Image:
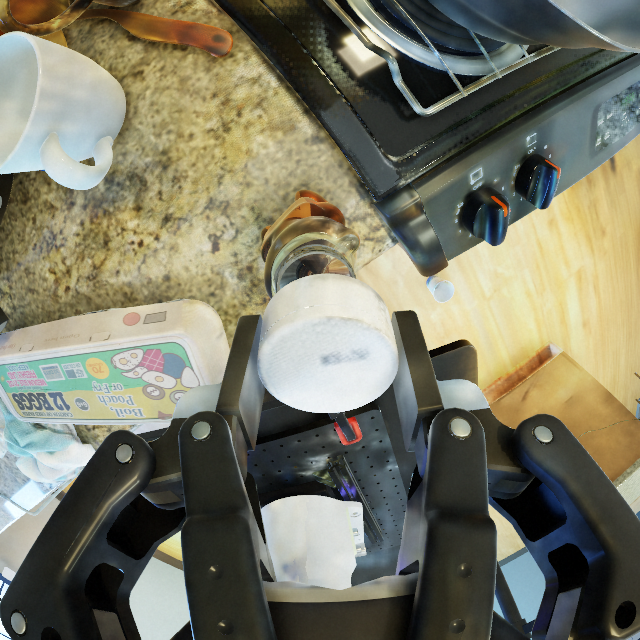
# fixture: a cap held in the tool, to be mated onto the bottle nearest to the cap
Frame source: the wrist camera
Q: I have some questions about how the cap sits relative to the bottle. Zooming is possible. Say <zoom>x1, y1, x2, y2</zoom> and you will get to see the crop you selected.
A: <zoom>200, 200, 440, 440</zoom>
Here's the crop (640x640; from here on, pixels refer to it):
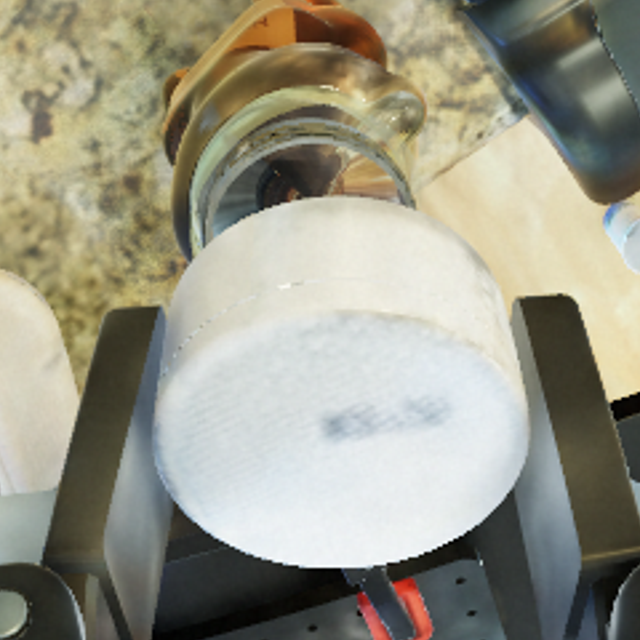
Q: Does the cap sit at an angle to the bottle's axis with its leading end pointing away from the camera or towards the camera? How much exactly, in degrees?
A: Towards, 11 degrees
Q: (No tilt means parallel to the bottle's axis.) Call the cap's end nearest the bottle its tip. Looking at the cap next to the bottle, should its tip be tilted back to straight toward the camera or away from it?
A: Its tip should be tilted back away from the camera.
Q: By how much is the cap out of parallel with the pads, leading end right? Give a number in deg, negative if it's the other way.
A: 0
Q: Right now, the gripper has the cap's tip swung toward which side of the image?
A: Right
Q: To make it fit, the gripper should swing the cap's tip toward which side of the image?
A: Left
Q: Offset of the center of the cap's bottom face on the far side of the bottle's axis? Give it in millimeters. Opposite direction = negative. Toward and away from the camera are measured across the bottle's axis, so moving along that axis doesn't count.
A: 0.3
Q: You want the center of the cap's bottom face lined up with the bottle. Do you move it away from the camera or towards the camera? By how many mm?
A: Towards, 0.3 mm
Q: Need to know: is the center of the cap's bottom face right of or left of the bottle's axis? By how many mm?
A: 0.0 mm
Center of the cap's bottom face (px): (337,343)
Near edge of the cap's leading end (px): (297,198)
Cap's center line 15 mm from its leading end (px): (341,433)
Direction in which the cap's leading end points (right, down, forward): [-0.01, -0.61, 0.79]
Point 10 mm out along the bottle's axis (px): (318,266)
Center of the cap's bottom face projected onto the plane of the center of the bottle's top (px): (312,243)
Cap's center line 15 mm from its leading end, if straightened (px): (353,409)
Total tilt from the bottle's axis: 13 degrees
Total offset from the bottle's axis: 0.3 mm
